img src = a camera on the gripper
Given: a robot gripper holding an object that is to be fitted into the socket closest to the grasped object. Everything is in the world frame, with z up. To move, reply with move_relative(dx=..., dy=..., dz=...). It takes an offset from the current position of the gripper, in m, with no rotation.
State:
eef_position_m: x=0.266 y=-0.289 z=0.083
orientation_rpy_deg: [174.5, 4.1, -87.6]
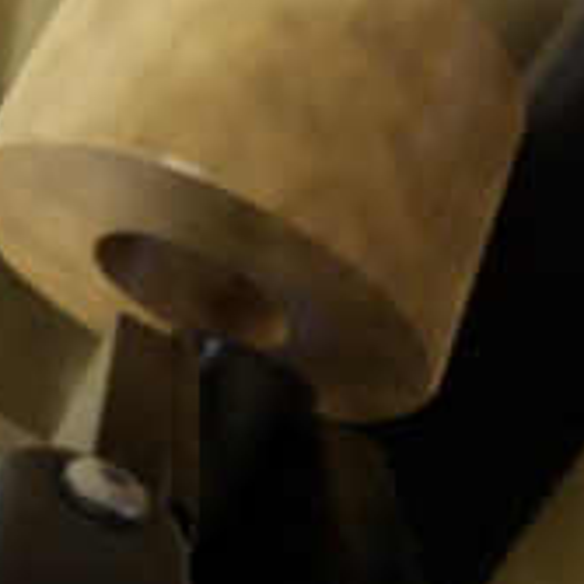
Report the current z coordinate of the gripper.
0.083 m
